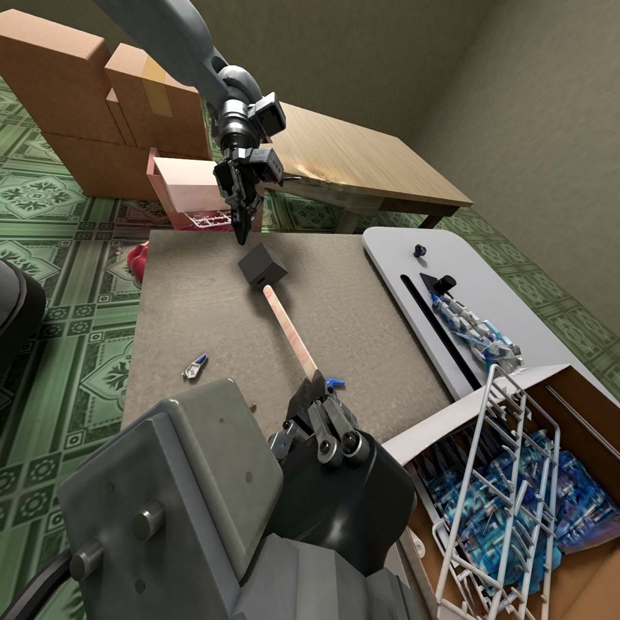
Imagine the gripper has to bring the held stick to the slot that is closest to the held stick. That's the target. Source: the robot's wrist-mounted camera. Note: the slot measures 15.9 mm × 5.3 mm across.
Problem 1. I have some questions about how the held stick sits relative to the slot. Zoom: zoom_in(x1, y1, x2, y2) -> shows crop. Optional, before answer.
zoom_in(210, 250, 310, 350)
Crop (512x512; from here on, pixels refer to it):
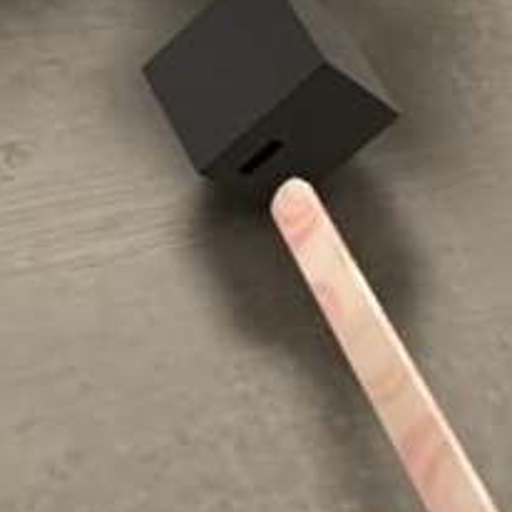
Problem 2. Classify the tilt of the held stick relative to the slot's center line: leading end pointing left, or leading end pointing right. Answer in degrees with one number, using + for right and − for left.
1.0
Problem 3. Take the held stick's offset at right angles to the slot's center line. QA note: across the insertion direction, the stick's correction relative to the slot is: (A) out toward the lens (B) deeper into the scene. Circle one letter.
B
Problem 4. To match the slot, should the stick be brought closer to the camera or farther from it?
Farther
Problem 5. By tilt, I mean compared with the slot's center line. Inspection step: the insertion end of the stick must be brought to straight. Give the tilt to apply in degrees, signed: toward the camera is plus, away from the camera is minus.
15.6°
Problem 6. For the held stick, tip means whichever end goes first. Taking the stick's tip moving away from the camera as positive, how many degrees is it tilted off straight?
15.6°
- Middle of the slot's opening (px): (260, 157)
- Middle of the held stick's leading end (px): (285, 189)
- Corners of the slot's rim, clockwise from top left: (236, 171), (274, 139), (284, 144), (247, 176)
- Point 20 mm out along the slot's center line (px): (288, 206)
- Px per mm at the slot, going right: 3.3
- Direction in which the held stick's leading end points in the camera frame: [-0.47, -0.68, 0.57]
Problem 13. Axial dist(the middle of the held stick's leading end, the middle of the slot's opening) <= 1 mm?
No
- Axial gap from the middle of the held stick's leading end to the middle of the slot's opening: 16.9 mm
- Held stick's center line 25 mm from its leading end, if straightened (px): (322, 253)
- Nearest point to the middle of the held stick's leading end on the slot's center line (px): (284, 199)
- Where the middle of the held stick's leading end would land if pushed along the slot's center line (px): (261, 147)
